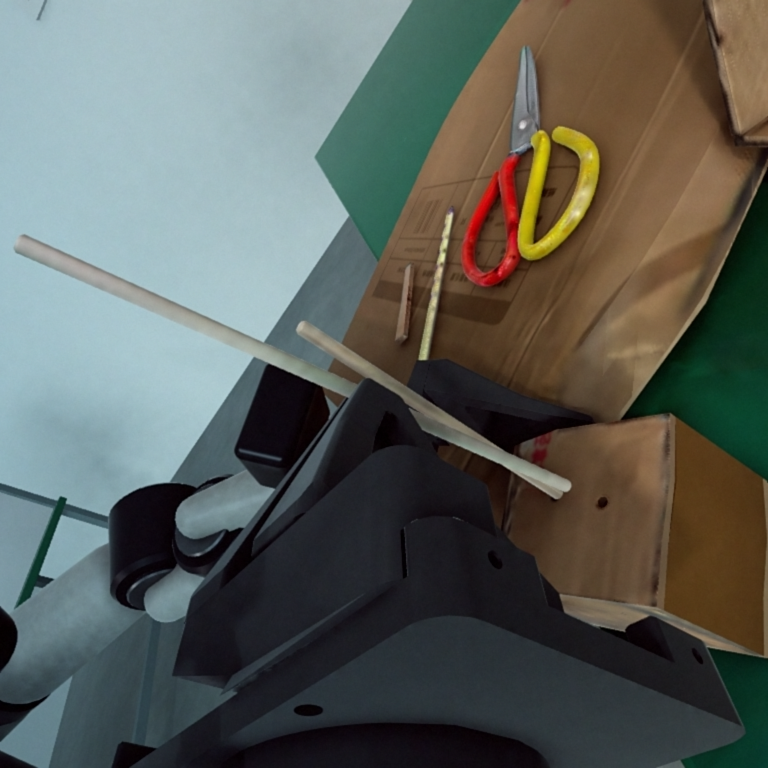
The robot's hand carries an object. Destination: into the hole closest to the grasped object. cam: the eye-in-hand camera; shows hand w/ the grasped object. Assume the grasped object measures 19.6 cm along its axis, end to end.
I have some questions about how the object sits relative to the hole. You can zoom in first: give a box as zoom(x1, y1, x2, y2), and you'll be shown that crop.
zoom(500, 420, 650, 570)
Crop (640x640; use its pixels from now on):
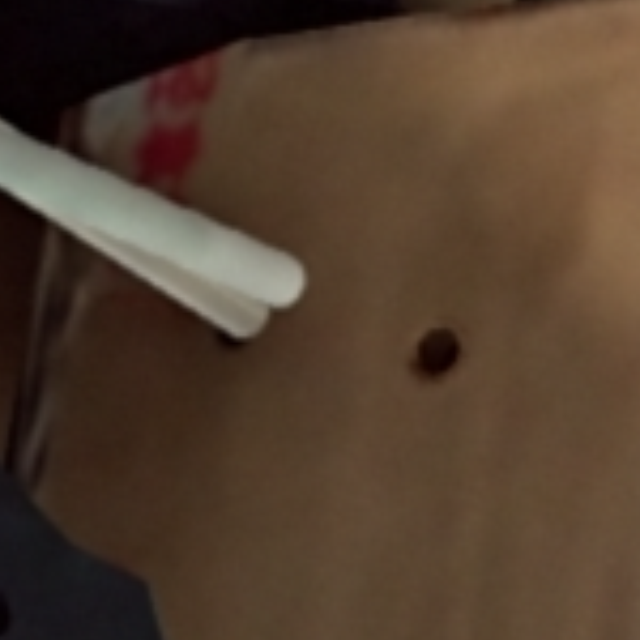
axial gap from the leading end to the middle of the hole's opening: 11.2 mm
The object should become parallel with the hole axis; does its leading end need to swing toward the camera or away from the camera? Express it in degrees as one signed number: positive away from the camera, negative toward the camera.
-4
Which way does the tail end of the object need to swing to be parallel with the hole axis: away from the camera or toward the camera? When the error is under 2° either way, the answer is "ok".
away
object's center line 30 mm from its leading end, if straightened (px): (67, 165)
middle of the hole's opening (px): (438, 350)
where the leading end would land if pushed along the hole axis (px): (361, 323)
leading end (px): (286, 283)
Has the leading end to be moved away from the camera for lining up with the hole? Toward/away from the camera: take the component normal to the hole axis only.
no
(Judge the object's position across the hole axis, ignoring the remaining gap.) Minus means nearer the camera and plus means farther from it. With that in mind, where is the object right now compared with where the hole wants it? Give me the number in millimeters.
+9.0 mm
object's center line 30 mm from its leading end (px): (76, 189)
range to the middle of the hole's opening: 24.1 cm
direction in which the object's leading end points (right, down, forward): [0.77, 0.36, 0.52]
